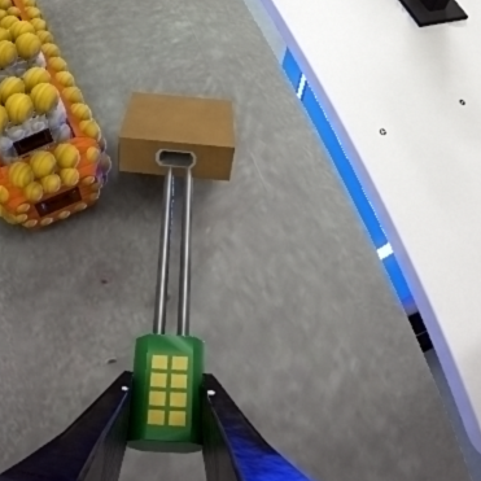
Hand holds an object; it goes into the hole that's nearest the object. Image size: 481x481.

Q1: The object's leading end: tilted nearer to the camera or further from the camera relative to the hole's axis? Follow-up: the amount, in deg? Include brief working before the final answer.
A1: Leading end at [179, 168]
50 mm back along its center line: [174, 264]
If it were straight, that would be at [170, 248]
The difference has a component of 16.7 px further from the camera
At about 1.95 px/mm, that's 16.7 / 1.95 = 8.6 mm
Its rear end leans asin(8.6 / 50) = 10° that way, so its leading end points nearer to the camera
So: Nearer, 10°

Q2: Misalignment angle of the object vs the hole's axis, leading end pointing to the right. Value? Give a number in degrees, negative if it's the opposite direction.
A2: -3

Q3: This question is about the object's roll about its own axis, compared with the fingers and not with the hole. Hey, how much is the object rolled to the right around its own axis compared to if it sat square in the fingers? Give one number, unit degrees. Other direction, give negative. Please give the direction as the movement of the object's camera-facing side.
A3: +1

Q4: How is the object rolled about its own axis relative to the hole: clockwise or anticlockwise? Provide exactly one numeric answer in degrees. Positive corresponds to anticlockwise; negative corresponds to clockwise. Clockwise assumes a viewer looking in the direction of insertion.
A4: +1

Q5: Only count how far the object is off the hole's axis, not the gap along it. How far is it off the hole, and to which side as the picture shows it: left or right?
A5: 1.9 mm to the right

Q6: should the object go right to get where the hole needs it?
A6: no

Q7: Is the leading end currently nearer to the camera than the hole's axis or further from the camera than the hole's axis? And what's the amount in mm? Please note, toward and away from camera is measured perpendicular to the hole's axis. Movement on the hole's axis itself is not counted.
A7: Nearer, 4.0 mm
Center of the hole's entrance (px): [175, 158]
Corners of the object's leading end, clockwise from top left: [167, 165], [191, 166], [190, 170], [167, 169]
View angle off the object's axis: 45°
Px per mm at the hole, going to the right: 2.2
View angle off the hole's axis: 34°
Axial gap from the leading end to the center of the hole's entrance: 12.8 mm
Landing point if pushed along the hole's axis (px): [180, 152]
